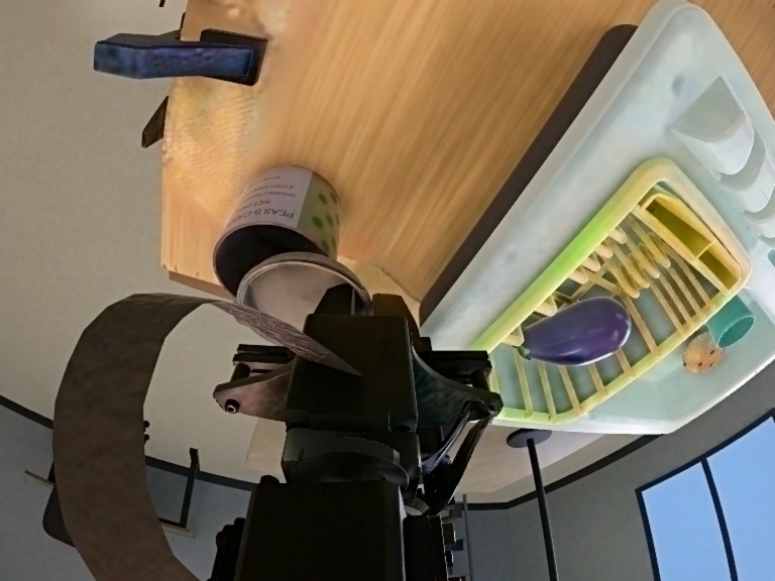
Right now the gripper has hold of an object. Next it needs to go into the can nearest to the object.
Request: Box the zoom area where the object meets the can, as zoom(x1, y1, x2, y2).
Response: zoom(150, 160, 440, 450)
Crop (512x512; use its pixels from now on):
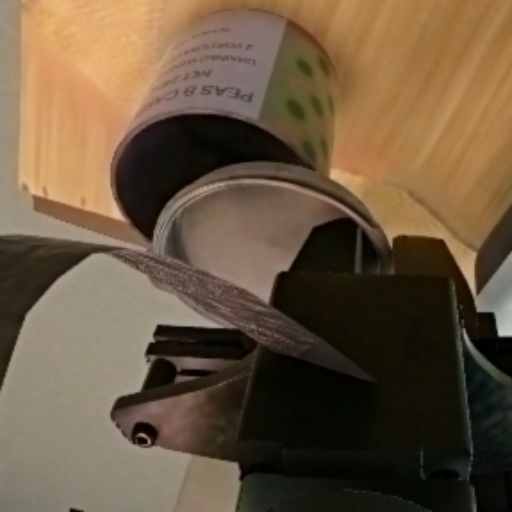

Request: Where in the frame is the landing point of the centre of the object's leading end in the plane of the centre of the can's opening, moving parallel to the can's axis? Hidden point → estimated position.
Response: [280, 218]

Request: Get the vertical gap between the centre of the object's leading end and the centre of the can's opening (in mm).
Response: 9.8 mm

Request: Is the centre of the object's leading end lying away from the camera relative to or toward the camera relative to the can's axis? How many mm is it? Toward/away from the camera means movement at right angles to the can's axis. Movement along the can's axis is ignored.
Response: away, 1.3 mm

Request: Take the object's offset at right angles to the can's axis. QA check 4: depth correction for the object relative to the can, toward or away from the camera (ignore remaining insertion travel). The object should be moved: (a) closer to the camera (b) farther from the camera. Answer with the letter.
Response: a

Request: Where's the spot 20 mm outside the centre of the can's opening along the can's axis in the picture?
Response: [200, 253]

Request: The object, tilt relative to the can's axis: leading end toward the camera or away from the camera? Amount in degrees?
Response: away, 1 degree

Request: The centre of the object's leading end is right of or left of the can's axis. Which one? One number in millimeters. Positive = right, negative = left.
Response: 19.1

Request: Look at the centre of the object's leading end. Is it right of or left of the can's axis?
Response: right

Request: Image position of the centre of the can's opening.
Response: [215, 200]

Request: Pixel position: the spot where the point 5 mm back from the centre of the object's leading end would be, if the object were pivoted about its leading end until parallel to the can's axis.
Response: [273, 257]

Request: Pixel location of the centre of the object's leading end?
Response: [275, 244]

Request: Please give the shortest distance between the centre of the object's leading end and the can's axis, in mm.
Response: 19.1 mm
